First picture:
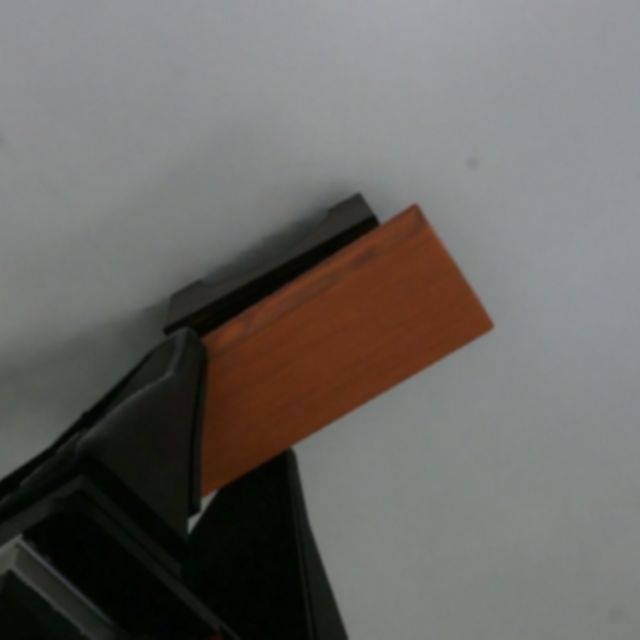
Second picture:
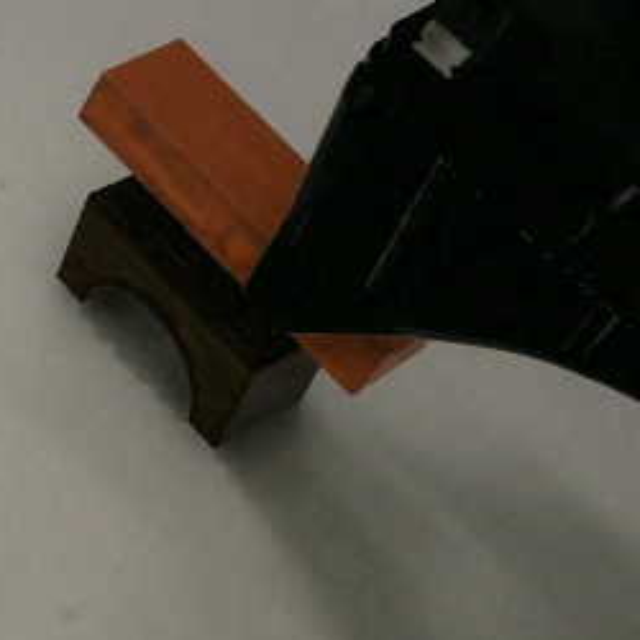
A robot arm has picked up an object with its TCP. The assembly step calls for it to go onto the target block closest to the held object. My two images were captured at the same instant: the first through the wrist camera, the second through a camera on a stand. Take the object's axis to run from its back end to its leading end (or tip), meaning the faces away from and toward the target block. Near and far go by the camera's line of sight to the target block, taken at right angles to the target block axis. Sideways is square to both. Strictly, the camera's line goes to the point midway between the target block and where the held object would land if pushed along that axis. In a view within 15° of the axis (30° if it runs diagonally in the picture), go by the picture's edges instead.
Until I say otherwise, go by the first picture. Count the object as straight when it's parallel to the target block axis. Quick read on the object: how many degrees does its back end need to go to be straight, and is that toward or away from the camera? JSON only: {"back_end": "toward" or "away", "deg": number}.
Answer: {"back_end": "toward", "deg": 9}
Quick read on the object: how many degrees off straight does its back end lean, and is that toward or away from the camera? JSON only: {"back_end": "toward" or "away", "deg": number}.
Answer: {"back_end": "away", "deg": 9}
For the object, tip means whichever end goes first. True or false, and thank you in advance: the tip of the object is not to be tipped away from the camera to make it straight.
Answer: False
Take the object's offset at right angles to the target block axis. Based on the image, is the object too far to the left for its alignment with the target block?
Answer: Yes
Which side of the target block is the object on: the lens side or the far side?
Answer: the far side
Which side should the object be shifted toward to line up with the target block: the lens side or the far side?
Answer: the lens side
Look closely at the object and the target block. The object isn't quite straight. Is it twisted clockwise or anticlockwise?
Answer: anticlockwise
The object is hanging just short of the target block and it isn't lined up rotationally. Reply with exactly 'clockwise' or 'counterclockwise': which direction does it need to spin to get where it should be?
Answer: clockwise
